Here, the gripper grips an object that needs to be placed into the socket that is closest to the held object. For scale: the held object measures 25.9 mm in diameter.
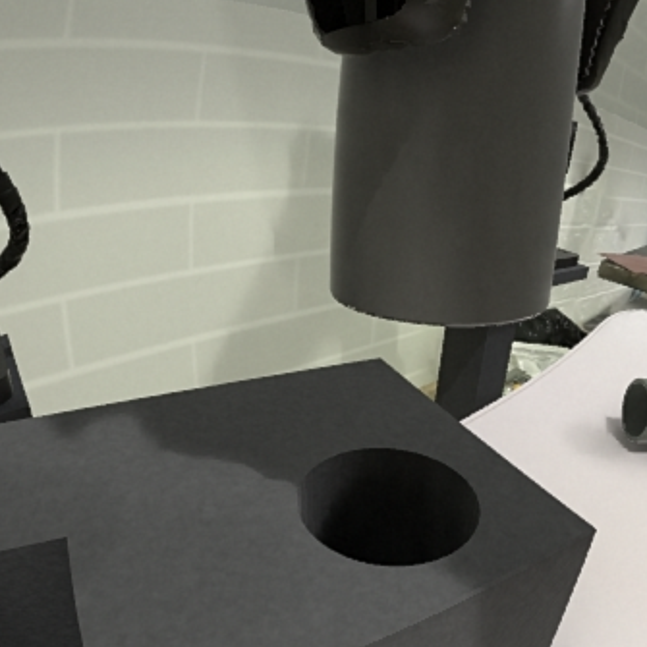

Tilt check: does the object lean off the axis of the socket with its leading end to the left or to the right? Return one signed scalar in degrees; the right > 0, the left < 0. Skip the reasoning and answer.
4

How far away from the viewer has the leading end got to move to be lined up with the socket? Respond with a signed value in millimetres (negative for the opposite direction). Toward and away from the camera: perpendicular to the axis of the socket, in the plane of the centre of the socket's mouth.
3.0

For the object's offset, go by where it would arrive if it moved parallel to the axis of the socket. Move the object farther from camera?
Yes

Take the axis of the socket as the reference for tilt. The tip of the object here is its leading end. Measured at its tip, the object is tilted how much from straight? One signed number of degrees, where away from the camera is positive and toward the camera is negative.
-2°

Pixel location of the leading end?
(439, 292)

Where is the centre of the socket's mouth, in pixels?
(389, 499)

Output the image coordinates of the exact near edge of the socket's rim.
(381, 566)

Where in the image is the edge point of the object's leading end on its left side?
(331, 286)

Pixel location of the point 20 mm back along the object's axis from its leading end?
(453, 121)

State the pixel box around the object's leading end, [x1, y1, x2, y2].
[329, 267, 548, 328]

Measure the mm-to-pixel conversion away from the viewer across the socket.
4.1

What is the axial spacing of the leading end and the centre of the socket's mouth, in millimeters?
34.2

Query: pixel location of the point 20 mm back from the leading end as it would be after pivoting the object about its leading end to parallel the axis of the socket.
(466, 123)

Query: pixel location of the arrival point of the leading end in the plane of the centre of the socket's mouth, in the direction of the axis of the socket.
(411, 515)

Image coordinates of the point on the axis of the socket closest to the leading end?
(411, 281)
